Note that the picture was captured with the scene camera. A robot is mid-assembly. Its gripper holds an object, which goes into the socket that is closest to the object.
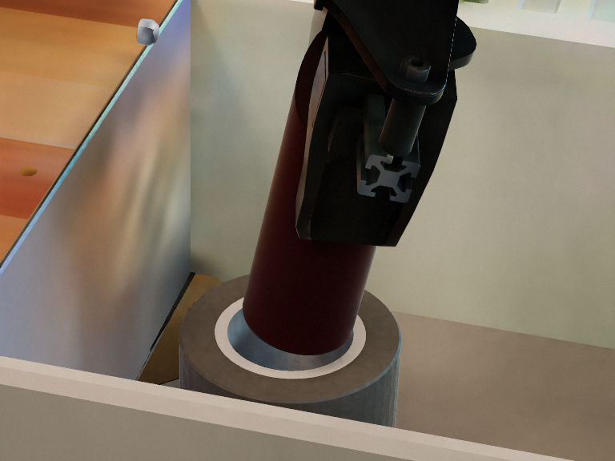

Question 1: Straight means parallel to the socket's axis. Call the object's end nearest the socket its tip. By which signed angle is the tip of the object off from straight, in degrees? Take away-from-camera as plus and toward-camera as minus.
+5°

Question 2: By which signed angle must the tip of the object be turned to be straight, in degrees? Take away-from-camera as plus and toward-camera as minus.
-5°

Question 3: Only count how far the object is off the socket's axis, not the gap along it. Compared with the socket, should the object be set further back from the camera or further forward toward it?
Further back

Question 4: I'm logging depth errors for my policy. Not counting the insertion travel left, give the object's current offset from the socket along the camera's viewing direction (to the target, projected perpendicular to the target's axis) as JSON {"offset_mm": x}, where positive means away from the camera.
{"offset_mm": -4}

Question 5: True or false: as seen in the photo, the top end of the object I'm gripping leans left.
False

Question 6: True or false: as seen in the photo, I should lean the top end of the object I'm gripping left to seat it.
True

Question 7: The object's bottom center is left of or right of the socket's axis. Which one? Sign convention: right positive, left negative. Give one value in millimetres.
2

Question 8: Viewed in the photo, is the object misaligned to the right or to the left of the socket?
Right

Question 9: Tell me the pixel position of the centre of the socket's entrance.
[290, 332]

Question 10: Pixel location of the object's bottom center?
[297, 318]

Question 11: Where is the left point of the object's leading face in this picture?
[241, 308]

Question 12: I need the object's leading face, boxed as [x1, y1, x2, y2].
[242, 280, 352, 356]

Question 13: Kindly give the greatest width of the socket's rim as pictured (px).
127 px

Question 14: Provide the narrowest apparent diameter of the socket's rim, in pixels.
75 px

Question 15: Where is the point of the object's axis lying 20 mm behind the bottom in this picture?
[314, 254]

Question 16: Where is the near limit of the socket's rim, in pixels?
[289, 371]

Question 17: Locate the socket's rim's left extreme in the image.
[227, 330]

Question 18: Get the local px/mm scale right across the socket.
4.1

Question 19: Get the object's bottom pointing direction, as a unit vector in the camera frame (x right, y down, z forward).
[-0.20, 0.76, 0.61]

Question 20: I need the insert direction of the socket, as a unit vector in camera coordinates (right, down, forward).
[-0.03, 0.83, 0.55]

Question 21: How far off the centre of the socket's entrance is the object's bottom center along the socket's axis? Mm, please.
7 mm

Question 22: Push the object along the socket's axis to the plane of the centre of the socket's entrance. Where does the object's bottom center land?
[296, 341]
